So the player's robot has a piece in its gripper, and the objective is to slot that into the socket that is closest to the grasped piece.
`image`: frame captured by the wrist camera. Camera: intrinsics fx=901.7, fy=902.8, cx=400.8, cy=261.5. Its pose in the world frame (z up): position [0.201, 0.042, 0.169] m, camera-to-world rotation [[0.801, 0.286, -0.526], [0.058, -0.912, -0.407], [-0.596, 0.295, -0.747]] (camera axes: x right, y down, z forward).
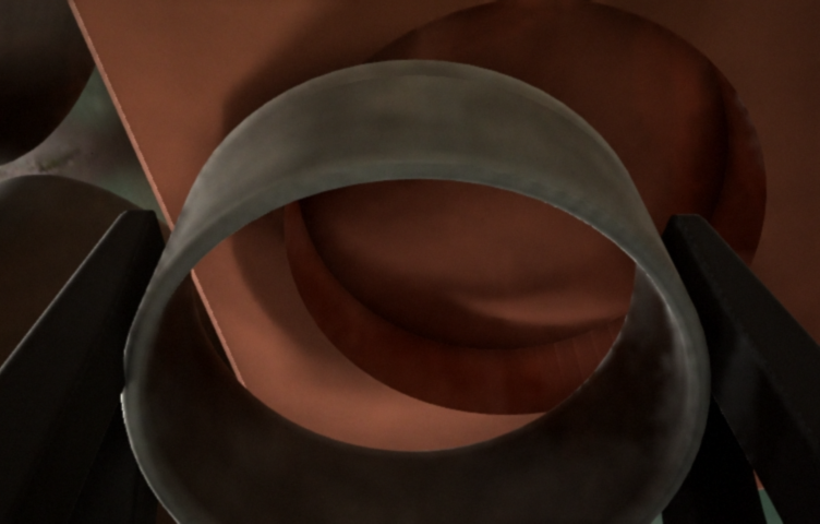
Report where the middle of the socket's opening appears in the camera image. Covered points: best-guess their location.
(522, 236)
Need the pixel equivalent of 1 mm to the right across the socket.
7.7
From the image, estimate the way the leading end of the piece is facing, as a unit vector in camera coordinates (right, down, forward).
[0.00, -0.52, 0.85]
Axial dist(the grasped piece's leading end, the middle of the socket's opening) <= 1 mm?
No
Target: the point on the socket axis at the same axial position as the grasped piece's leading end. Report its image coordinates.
(531, 273)
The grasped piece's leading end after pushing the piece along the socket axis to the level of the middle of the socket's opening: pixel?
(411, 246)
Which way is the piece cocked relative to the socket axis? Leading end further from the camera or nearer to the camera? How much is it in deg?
1° further
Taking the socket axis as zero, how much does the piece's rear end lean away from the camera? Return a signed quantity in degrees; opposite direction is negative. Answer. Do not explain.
-1
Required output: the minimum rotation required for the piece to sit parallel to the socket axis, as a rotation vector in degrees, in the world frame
[1, 0, -1]
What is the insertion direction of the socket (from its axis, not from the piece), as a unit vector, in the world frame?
[-0.60, 0.15, -0.78]
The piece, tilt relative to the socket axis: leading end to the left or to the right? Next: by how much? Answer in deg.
0°
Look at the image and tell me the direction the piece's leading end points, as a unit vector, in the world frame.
[-0.60, 0.13, -0.79]
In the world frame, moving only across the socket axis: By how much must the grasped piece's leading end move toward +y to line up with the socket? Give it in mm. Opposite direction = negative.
2.5
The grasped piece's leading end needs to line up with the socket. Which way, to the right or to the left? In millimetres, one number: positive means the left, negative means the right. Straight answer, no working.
-14.5
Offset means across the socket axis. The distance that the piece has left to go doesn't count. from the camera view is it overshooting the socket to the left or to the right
to the left
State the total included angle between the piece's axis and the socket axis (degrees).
1
